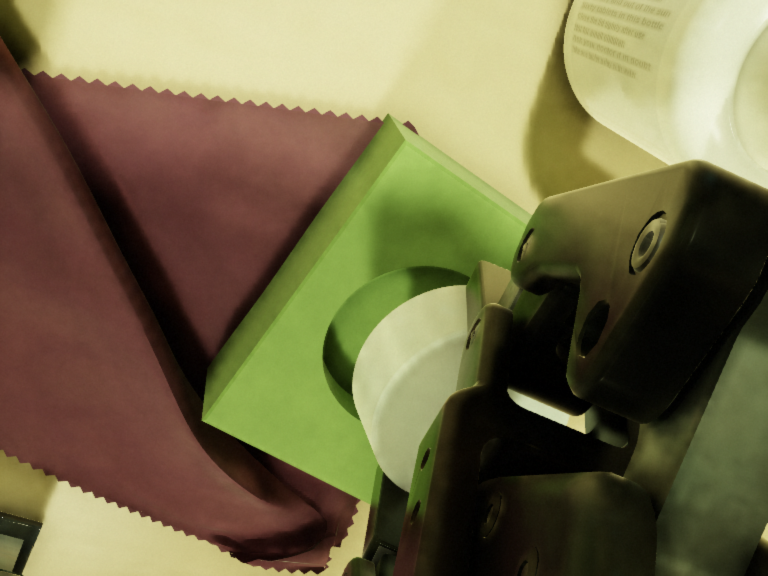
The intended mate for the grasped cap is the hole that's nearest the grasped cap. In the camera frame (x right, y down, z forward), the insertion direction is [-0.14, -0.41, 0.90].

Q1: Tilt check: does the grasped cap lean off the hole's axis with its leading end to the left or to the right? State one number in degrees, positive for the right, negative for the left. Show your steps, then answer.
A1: Leading end at (448, 372)
10 mm back along its center line: (462, 397)
If it were straight, that would be at (457, 396)
The difference has a component of 4.1 px to the right
At about 4.66 px/mm, that's 4.1 / 4.66 = 0.9 mm
Its back end leans asin(0.9 / 10) = 5° that way, so its leading end points to the left
Answer: -5
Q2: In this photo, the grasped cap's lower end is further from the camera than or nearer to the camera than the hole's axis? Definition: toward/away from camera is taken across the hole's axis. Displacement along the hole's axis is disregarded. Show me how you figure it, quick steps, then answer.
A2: Leading end at (448, 372), hole at (417, 353)
Gap along the axis ≈ 23.3 mm
Pushed straight in, it lands at (428, 326)
Its miss has a component of 21.2 px nearer to the camera
Scale that way ≈ 3.44 px/mm
Offset = 21.2 / 3.44 = 6.2 mm
Answer: nearer
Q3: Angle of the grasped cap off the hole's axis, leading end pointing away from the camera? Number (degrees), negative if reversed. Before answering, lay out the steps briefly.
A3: If it were straight, the grasped cap would be seen about 33° from end-on
It's seen about 38° from end-on
Its back end leans 38 - 33 = 5° further from the camera, so its leading end points nearer to the camera
Answer: -5
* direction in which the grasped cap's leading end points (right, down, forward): [-0.25, -0.44, 0.86]
